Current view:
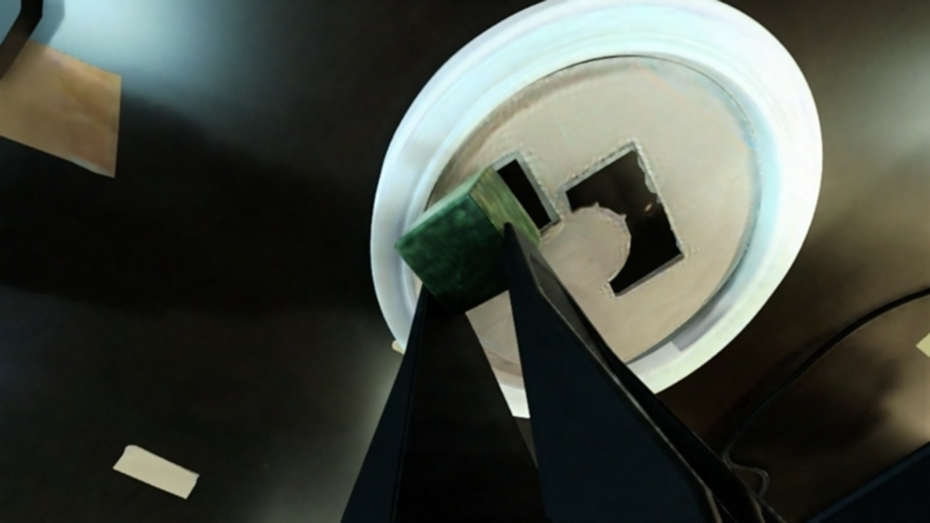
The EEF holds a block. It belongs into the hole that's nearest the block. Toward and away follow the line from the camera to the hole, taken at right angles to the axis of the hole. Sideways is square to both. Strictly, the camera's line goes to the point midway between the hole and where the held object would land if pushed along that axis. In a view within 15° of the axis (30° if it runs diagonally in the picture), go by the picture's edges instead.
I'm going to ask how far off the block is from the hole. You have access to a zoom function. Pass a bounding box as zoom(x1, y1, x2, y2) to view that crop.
zoom(360, 10, 680, 330)
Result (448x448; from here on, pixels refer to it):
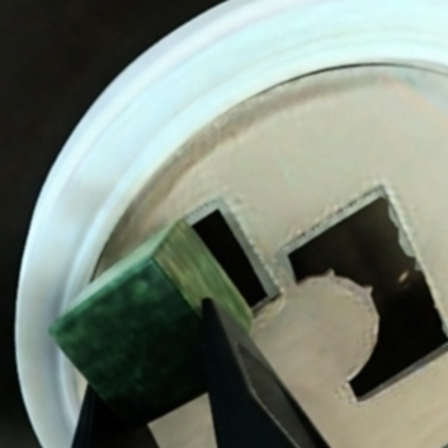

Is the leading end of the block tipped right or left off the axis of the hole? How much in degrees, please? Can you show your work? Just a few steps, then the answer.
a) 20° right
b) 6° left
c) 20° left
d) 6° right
Leading end at (171, 297)
20 mm back along its center line: (151, 332)
If it were straight, that would be at (187, 333)
The difference has a component of 31.5 px left
At about 4.7 px/mm, that's 31.5 / 4.7 = 6.7 mm
Its tail end leans asin(6.7 / 20) = 20° that way, so its leading end points right
So: a

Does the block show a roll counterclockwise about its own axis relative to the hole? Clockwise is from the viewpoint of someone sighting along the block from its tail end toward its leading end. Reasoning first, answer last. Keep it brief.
Across its leading end, its midline runs from (134, 249) to (206, 343)
Matched to the hole, that would run from (137, 247) to (203, 345)
So it's rolled about 4° counterclockwise
So: yes

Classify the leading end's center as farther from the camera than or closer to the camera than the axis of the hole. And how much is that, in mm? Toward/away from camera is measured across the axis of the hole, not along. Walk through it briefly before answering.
Leading end at (171, 297), hole at (196, 287)
Gap along the axis ≈ 14.2 mm
Pushed straight in, it lands at (162, 277)
Its miss has a component of 24.2 px closer to the camera
Scale that way ≈ 3.43 px/mm
Offset = 24.2 / 3.43 = 7.1 mm
So: 7.1 mm closer

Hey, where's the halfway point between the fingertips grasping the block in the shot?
(167, 350)

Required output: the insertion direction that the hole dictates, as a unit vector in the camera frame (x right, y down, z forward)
[-0.13, -0.46, 0.88]

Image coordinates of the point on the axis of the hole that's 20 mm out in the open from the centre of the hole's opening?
(213, 317)

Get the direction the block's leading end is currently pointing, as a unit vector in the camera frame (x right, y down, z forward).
[0.25, -0.46, 0.85]
